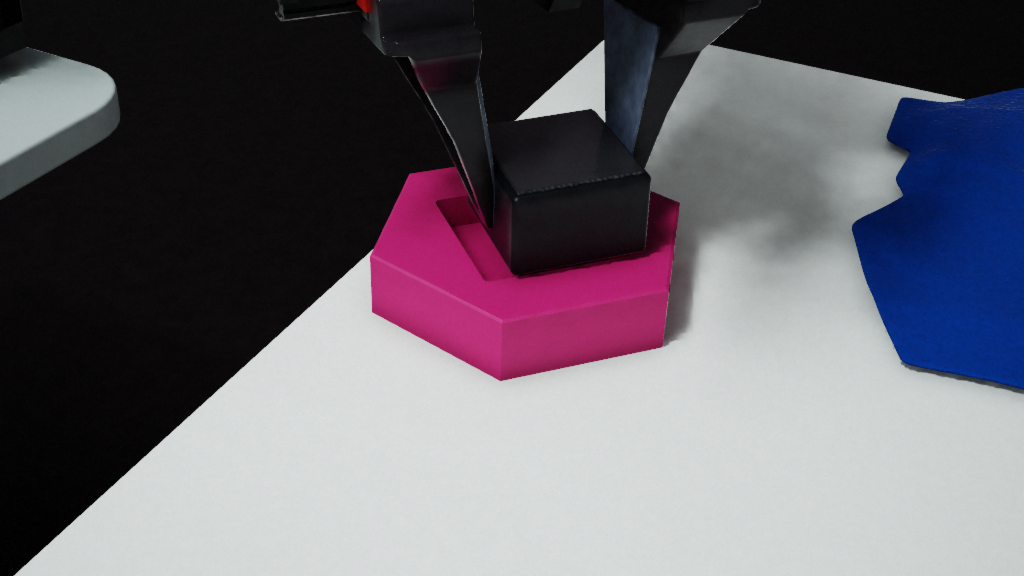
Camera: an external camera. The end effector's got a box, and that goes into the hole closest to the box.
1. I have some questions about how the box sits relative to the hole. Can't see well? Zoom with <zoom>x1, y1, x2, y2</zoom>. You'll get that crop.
<zoom>380, 10, 770, 400</zoom>
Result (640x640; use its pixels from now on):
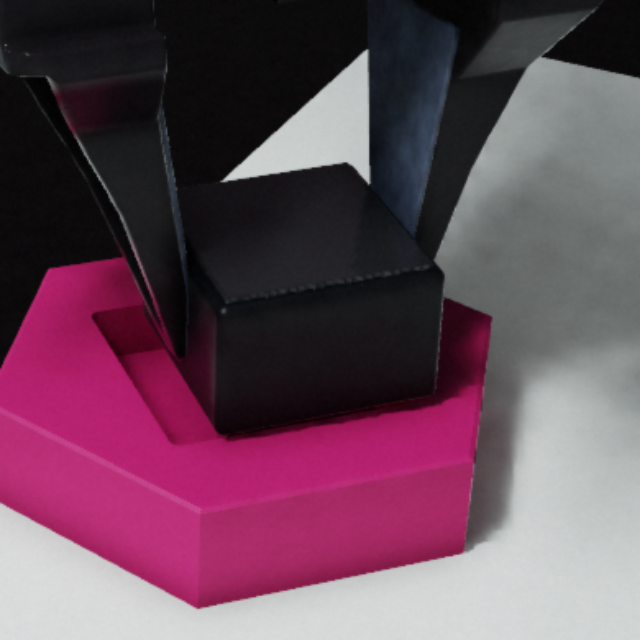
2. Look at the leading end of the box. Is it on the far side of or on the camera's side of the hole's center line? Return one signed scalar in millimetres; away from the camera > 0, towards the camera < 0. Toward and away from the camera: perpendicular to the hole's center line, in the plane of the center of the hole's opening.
-2.4
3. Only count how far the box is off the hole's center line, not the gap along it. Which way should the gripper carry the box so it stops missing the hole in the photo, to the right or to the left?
It should carry it to the left.
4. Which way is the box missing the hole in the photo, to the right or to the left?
It's missing it to the right.
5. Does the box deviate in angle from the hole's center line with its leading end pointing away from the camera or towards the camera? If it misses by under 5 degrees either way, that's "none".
none
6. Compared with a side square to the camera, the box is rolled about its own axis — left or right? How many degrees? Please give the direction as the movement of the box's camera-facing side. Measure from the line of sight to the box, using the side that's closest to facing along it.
22 degrees right
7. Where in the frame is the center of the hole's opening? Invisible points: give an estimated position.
[247, 356]
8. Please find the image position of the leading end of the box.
[285, 356]
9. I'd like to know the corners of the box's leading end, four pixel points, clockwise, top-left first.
[141, 315], [346, 280], [437, 398], [217, 440]
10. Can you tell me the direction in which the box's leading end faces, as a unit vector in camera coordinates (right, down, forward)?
[-0.01, 0.82, 0.58]
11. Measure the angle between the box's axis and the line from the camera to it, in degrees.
57
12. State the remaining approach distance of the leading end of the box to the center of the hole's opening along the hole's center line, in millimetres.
2.0 mm
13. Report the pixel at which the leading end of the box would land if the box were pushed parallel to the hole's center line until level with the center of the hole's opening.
[285, 364]
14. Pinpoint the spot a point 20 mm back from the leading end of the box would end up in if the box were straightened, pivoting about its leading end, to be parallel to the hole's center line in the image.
[289, 273]
